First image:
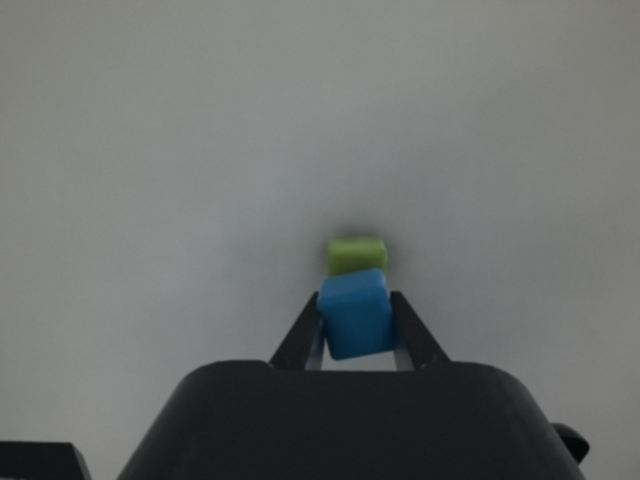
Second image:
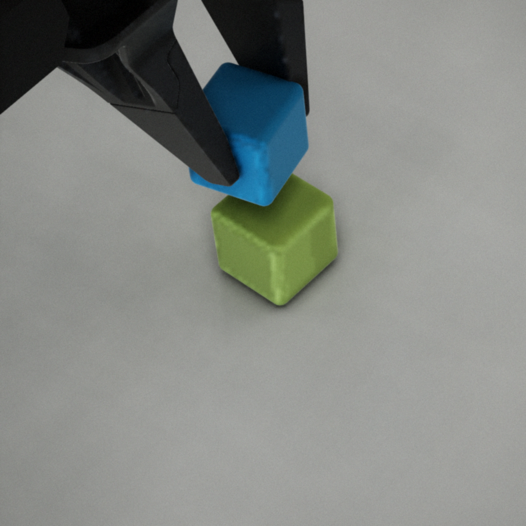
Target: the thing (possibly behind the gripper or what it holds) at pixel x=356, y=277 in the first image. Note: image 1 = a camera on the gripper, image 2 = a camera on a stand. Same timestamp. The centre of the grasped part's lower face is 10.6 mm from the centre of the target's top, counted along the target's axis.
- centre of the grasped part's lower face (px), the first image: x=357, y=299
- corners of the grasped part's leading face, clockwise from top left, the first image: x=321, y=278, x=380, y=265, x=392, y=320, x=335, y=331
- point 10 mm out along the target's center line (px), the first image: x=357, y=284
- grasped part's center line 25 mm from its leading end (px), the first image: x=357, y=325
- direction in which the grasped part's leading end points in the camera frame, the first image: [0.08, -0.24, 0.97]
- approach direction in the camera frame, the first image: [0.07, -0.24, 0.97]
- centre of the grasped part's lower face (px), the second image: x=250, y=167
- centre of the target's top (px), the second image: x=271, y=202
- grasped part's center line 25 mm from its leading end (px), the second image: x=241, y=103
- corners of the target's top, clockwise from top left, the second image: x=208, y=208, x=268, y=156, x=333, y=195, x=273, y=249
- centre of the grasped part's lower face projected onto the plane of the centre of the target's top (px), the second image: x=253, y=192
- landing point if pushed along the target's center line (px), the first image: x=356, y=290

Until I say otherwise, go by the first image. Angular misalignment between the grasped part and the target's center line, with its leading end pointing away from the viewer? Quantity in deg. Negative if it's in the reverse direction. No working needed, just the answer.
0

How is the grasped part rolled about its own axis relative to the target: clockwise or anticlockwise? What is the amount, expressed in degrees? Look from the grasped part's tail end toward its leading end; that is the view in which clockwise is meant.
anticlockwise, 14°

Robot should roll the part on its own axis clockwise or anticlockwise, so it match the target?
clockwise

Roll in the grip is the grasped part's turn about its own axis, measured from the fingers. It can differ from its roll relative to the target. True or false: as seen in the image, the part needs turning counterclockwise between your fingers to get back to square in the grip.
False

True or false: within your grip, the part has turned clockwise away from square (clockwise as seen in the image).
False

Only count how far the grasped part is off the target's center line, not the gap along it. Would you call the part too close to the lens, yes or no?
No

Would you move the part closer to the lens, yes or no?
Yes

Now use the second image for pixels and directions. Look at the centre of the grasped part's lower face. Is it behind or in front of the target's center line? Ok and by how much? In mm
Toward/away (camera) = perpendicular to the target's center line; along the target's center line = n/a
behind, 5 mm

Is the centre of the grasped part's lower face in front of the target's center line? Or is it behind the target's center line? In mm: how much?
behind, 5 mm
